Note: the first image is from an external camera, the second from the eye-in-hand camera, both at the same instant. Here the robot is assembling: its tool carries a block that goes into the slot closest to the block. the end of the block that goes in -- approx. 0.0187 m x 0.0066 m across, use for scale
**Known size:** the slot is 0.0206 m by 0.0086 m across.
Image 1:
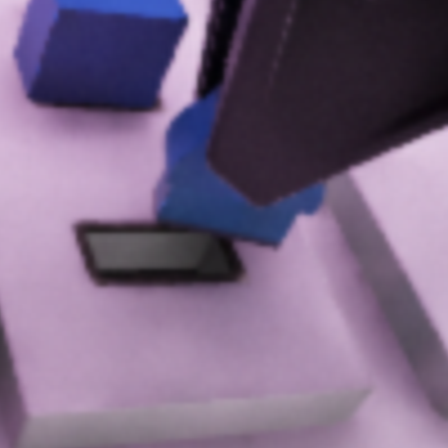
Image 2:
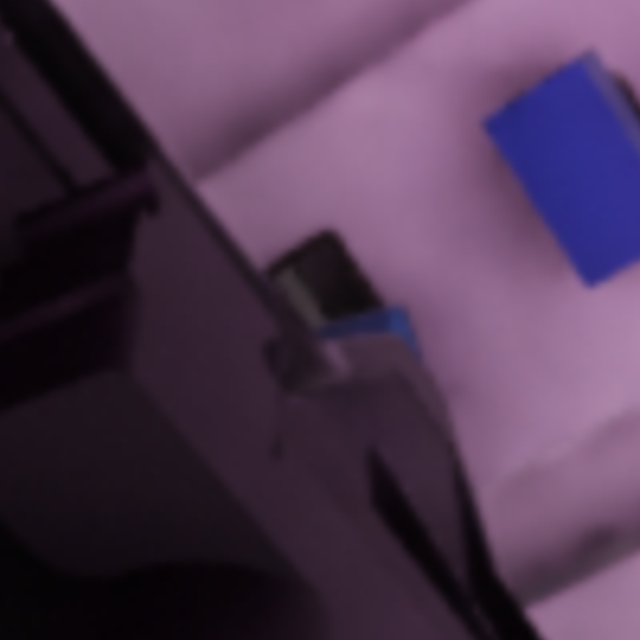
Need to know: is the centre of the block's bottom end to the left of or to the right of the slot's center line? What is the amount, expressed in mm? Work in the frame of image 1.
Right, 4.8 mm
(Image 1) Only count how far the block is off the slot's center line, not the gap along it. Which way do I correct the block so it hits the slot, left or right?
left
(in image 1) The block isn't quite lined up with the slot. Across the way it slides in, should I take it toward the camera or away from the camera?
toward
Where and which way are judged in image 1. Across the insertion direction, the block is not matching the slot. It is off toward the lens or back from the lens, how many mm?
Back from the lens, 7.9 mm.
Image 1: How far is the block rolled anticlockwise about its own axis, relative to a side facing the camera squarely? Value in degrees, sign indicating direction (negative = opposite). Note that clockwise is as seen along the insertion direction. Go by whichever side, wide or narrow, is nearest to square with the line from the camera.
23.2
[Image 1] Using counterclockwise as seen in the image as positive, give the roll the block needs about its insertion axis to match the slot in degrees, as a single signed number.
15.4
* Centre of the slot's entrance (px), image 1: (161, 252)
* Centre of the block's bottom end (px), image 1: (216, 220)
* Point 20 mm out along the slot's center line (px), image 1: (212, 146)
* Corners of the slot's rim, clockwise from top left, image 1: (83, 229), (217, 229), (236, 274), (100, 277)
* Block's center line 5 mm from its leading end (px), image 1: (228, 195)
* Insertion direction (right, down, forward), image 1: [-0.33, 0.65, 0.68]
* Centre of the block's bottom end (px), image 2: (402, 383)
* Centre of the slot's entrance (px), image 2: (346, 331)
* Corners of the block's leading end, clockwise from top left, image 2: (353, 316), (404, 302), (452, 450), (401, 462)
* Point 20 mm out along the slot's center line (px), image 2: (304, 372)
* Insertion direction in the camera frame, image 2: [0.29, -0.21, 0.93]
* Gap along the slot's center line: 3.0 mm
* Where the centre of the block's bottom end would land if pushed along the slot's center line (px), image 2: (407, 377)
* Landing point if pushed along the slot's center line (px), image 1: (208, 234)
